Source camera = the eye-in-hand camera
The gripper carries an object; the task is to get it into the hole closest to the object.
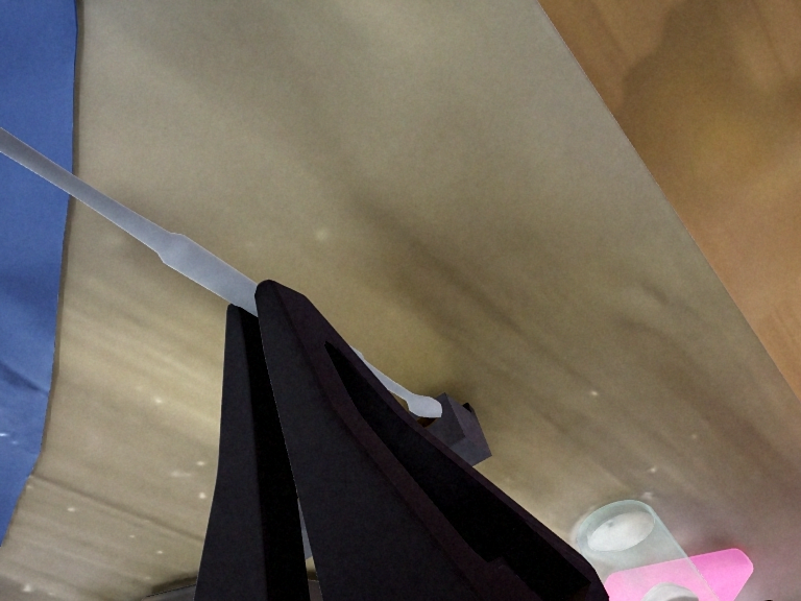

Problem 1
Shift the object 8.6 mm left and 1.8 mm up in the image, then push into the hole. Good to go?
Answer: Yes. It's already straight, so go ahead.
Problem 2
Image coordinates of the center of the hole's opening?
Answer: (424, 421)
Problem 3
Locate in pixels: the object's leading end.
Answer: (440, 416)
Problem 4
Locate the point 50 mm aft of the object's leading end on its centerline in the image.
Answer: (354, 361)
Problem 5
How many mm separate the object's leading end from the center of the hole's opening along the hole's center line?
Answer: 7.7 mm
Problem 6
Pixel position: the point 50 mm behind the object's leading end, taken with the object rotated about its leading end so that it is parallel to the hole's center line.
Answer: (354, 357)
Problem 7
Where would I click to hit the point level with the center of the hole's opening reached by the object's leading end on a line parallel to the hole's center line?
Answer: (450, 423)
